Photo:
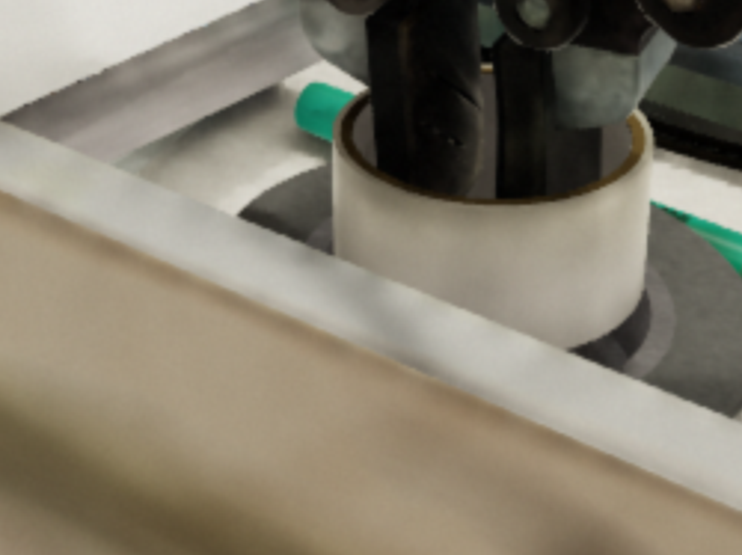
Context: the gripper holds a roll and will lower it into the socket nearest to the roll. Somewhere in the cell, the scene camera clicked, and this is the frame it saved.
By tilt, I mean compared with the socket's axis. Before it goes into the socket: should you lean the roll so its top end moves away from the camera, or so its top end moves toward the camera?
toward
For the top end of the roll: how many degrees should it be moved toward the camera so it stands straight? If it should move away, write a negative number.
+2°
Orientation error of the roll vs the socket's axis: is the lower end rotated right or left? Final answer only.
Right
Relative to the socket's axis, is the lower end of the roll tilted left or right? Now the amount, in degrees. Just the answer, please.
6° right
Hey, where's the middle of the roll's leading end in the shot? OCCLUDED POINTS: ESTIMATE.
(486, 269)
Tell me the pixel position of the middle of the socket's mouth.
(483, 286)
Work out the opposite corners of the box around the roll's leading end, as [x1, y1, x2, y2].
[334, 195, 642, 357]
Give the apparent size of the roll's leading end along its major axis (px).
308
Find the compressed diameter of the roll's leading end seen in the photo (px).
161
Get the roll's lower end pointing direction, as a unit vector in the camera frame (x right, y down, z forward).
[0.05, 0.90, 0.43]
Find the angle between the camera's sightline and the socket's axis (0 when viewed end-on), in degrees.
56
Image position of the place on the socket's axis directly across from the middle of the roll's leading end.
(485, 272)
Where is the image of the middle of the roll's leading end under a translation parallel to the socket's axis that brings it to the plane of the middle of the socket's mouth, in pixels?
(484, 284)
